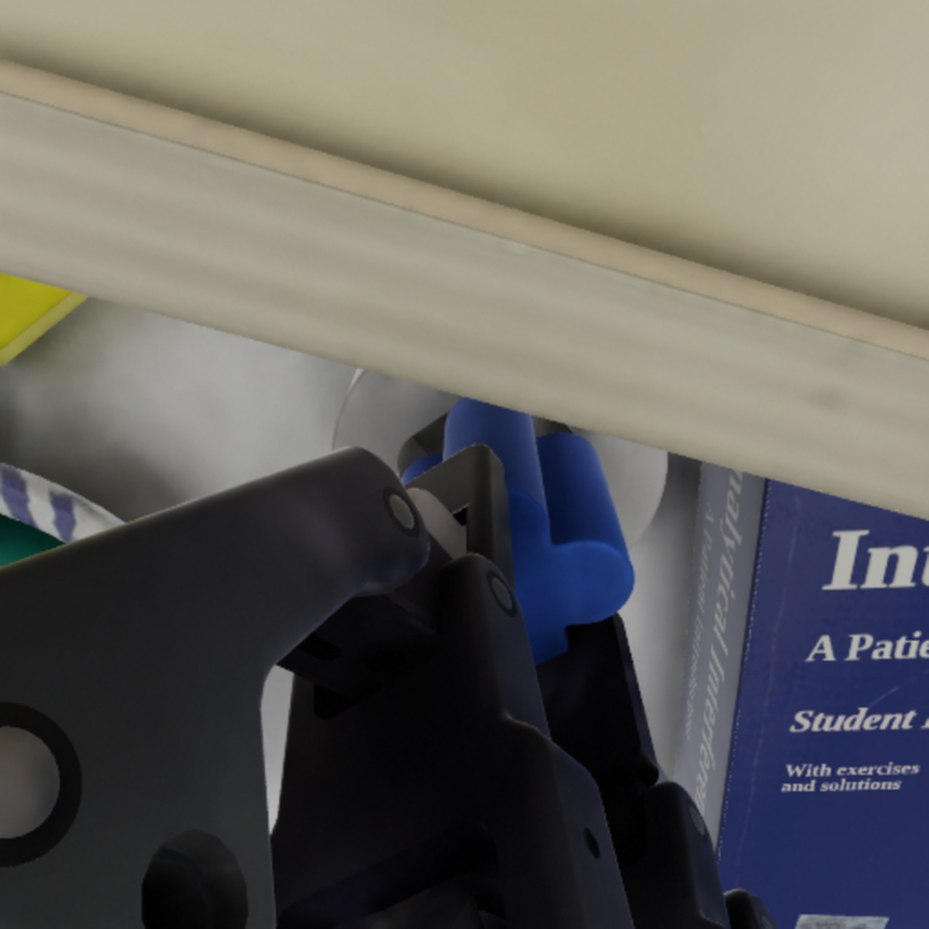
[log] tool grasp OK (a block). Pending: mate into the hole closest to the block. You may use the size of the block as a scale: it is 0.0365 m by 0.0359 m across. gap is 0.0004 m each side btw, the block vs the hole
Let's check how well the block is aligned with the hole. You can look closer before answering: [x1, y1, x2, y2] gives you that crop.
[340, 310, 700, 670]
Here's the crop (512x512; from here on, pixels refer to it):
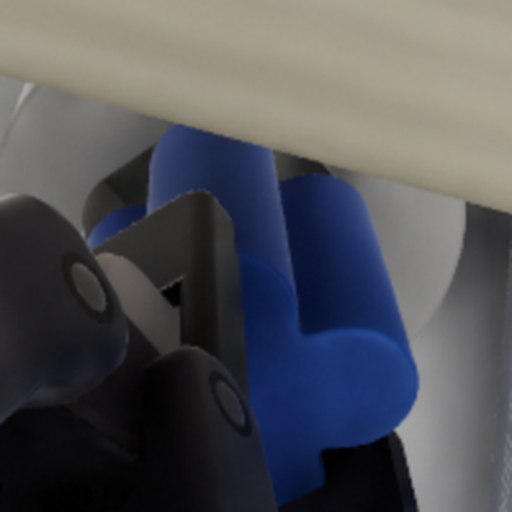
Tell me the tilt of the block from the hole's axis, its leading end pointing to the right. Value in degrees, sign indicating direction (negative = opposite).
-0.6
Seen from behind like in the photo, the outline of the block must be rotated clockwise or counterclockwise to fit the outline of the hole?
clockwise
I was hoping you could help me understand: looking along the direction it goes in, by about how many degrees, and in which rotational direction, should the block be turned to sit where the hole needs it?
19.1° clockwise
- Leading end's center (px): (226, 240)
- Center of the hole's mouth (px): (225, 232)
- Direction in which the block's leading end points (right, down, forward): [0.01, -0.48, 0.88]
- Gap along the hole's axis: 3 mm
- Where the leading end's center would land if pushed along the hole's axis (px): (226, 229)
